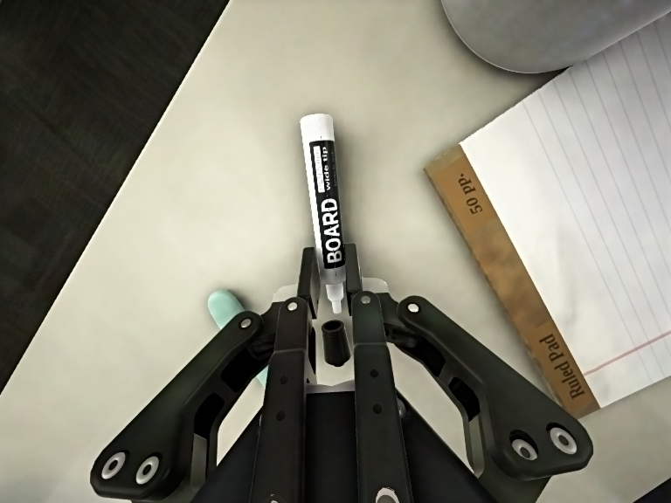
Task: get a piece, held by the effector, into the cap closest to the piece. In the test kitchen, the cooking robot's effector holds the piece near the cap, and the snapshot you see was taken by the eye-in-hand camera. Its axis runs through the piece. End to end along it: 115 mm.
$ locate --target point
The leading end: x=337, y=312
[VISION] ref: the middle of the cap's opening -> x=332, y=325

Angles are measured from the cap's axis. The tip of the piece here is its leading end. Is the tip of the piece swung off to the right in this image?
No.
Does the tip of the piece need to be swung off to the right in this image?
Yes.
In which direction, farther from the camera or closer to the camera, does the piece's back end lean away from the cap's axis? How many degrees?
5 degrees closer
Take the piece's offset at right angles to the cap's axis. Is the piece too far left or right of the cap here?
right
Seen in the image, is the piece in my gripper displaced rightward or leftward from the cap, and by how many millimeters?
Rightward, 4.6 mm
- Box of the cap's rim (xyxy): [324, 321, 340, 330]
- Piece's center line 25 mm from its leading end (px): x=333, y=278
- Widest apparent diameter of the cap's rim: 17 px
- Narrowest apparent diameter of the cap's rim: 9 px
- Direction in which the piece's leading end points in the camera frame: [0.10, 0.95, 0.28]
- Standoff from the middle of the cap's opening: 6.8 mm
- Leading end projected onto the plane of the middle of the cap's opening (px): x=339, y=322
